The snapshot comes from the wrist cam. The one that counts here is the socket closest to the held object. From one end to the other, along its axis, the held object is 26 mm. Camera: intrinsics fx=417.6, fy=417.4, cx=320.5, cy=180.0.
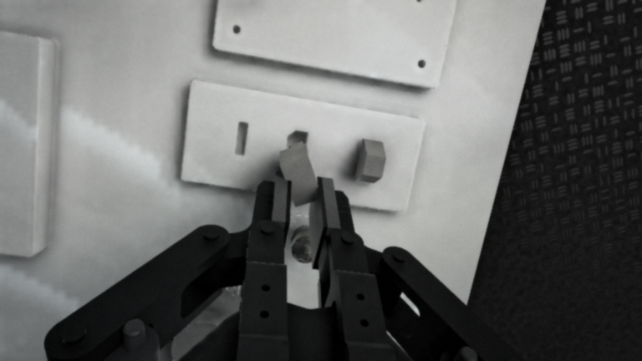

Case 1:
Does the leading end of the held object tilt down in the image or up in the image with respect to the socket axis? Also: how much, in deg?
up, 13 deg
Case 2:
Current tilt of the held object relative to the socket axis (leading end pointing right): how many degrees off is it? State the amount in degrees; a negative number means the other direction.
-1
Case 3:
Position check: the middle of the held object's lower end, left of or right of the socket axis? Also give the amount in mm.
right, 2 mm
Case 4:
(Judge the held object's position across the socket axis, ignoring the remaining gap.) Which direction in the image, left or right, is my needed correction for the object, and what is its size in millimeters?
Left, 2 mm
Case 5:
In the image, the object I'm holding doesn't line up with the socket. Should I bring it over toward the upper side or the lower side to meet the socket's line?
upper
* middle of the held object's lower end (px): [299, 159]
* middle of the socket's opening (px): [295, 149]
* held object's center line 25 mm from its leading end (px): [301, 181]
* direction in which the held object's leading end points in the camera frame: [-0.08, -0.42, 0.90]
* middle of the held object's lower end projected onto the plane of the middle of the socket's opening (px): [299, 155]
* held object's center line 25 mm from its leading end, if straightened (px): [300, 168]
